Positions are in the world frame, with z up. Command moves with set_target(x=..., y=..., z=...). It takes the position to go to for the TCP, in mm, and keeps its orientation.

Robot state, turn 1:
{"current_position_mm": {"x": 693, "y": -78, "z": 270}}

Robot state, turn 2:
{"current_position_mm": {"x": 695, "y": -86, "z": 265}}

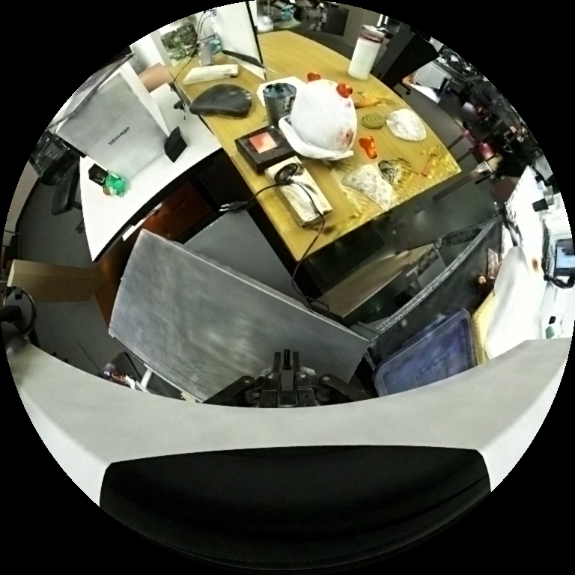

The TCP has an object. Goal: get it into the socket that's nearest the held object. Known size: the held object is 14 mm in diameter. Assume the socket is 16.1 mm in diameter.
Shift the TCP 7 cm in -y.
set_target(x=695, y=-156, z=265)

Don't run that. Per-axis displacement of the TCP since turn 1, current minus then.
{"x": 2, "y": -8, "z": -5}

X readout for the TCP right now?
695 mm
